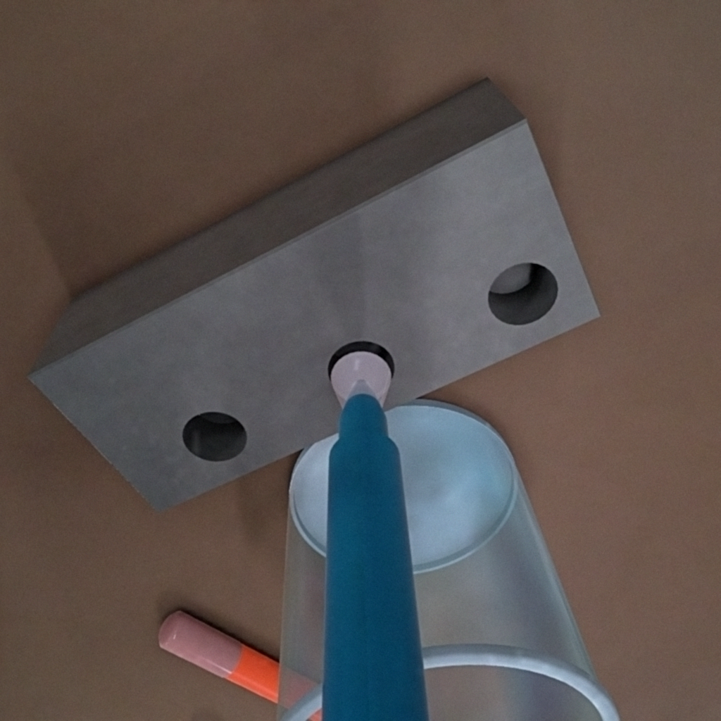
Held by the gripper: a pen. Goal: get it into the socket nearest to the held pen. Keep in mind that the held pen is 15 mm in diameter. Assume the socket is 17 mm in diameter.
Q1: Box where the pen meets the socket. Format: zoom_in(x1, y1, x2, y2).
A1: zoom_in(220, 280, 490, 550)
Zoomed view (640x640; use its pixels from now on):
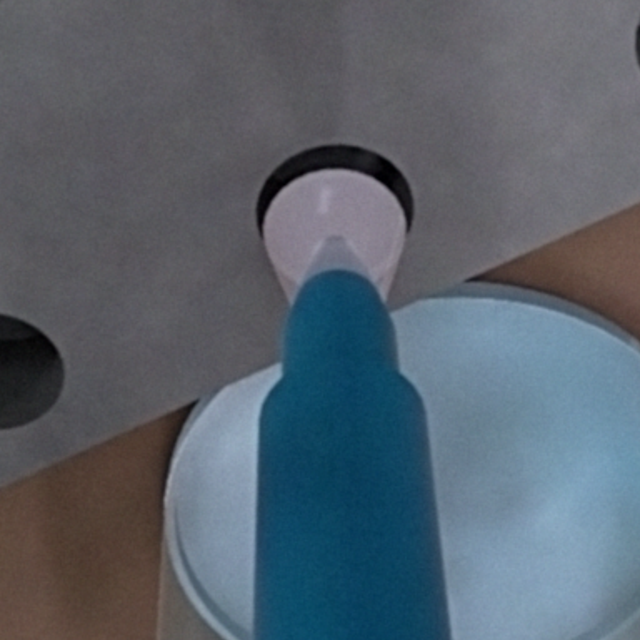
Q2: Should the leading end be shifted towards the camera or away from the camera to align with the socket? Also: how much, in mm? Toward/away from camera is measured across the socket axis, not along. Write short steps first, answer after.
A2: Leading end at (334, 222), socket at (335, 212)
Gap along the axis ≈ 2.2 mm
Pushed straight in, it lands at (333, 210)
Its miss has a component of 1.6 px towards the camera
Scale that way ≈ 7.73 px/mm
Offset = 1.6 / 7.73 = 0.2 mm
Answer: Away, 0.2 mm
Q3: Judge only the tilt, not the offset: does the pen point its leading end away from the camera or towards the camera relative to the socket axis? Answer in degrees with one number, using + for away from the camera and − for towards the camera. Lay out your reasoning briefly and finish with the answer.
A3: If it were straight, the pen would be seen about 34° from end-on
It's seen about 31° from end-on
Its back end leans 34 - 31 = 3° towards the camera, so its leading end points away from the camera
Answer: 3
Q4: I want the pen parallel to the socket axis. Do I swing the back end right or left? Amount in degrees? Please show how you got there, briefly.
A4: Leading end at (334, 222)
50 mm back along its center line: (347, 538)
If it were straight, that would be at (370, 565)
The difference has a component of 19.8 px left
At about 12.27 px/mm, that's 19.8 / 12.27 = 1.6 mm
Its back end leans asin(1.6 / 50) = 2° that way, so its leading end points right
Answer: Right, 2°
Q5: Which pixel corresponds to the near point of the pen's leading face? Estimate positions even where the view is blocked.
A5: (328, 164)
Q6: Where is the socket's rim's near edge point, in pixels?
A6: (328, 144)
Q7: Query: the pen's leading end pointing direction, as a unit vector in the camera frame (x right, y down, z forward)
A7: [-0.02, -0.50, 0.87]
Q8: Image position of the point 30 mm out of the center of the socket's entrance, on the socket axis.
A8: (354, 392)
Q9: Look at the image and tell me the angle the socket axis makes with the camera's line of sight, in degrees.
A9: 34°
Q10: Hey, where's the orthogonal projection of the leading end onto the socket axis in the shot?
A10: (336, 223)
